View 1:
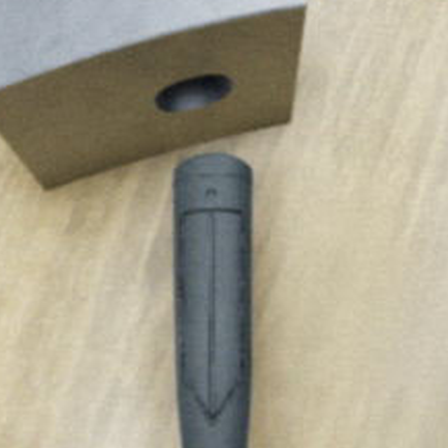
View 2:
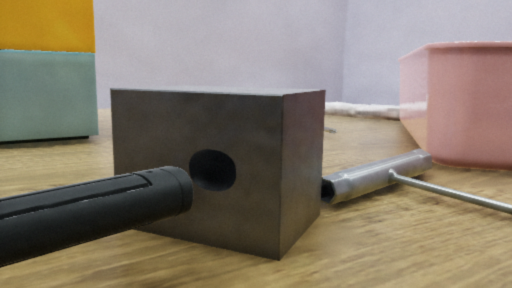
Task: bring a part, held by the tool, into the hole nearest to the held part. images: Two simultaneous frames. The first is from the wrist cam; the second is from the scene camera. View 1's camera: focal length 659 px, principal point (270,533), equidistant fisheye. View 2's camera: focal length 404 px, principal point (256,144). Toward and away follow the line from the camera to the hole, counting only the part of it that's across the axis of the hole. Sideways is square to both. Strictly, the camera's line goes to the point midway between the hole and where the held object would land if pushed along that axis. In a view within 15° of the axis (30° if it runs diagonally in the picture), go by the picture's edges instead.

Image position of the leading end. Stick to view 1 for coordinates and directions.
(213,164)
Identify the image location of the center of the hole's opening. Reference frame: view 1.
(193,93)
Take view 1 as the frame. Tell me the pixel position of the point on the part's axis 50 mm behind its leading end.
(212,370)
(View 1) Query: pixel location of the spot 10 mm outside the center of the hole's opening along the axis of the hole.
(203,126)
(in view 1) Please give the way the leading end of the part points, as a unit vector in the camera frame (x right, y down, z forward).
[-0.01, -1.00, -0.10]
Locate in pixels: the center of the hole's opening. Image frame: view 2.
(211,170)
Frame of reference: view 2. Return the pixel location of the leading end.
(178,189)
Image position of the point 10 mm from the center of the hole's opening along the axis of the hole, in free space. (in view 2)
(196,176)
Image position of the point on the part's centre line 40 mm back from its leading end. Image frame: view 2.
(46,220)
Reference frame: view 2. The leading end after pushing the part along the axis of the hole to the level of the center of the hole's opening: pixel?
(211,175)
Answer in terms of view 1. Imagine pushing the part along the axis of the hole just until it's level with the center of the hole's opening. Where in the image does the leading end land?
(193,97)
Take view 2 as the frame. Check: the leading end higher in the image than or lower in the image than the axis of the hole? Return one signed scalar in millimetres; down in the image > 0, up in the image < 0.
1.4
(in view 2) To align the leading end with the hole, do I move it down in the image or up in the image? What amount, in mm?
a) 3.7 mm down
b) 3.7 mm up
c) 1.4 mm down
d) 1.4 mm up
d
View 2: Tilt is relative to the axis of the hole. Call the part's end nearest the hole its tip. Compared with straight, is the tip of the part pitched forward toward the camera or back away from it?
The tip is pitched forward toward the camera.
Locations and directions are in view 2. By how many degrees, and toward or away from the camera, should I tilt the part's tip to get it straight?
13 degrees, away from the camera.
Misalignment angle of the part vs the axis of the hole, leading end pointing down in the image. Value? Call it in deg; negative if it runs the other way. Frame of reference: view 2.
8
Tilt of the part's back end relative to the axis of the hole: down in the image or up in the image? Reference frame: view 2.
Up
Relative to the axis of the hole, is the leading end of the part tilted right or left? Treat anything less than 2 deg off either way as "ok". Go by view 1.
Right
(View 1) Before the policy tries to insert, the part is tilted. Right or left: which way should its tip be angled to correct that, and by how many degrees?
Left, 15 degrees
